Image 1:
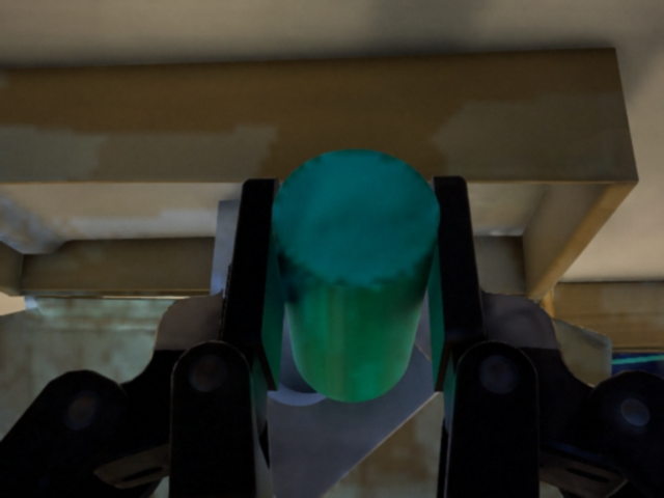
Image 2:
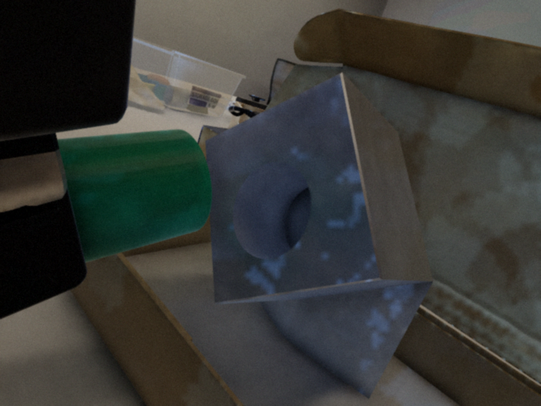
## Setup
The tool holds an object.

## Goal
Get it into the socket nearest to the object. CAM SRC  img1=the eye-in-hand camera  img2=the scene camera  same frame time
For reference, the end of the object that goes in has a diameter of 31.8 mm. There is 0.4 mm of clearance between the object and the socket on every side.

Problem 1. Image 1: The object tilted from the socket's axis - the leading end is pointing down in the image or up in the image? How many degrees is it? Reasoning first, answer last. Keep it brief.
Leading end at (351, 343)
50 mm back along its center line: (355, 241)
If it were straight, that would be at (344, 352)
The difference has a component of 112.4 px up in the image
At about 5.27 px/mm, that's 112.4 / 5.27 = 21.3 mm
Its back end leans asin(21.3 / 50) = 25° that way, so its leading end points down in the image
Final answer: down, 25°
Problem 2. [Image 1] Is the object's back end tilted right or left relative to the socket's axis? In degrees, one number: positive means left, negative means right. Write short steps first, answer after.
Leading end at (351, 343)
50 mm back along its center line: (355, 241)
If it were straight, that would be at (344, 352)
The difference has a component of 10.9 px right
At about 5.26 px/mm, that's 10.9 / 5.26 = 2.1 mm
Its back end leans asin(2.1 / 50) = 2° that way, so its leading end points left
Final answer: -2
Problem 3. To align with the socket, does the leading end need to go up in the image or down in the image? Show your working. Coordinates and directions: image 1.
Leading end at (351, 343), socket at (298, 350)
Gap along the axis ≈ 23.1 mm
Pushed straight in, it lands at (353, 341)
Its miss has a component of 8.6 px up in the image
Scale that way ≈ 3.37 px/mm
Offset = 8.6 / 3.37 = 2.6 mm
Final answer: down
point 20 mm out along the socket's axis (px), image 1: (290, 353)
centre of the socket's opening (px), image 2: (268, 209)
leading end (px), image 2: (185, 181)
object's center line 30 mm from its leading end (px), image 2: (81, 199)
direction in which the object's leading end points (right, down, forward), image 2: [0.75, -0.20, 0.63]
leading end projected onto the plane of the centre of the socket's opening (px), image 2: (235, 195)
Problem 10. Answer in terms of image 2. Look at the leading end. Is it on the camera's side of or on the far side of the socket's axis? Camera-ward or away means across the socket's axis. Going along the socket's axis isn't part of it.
far side
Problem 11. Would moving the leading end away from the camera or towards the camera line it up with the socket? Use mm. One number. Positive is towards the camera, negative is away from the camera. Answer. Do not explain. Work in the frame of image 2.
16.7
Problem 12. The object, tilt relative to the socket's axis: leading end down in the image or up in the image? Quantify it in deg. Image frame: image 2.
up, 24°
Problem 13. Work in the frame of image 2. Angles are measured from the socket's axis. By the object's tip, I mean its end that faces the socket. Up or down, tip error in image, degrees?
Up 24°
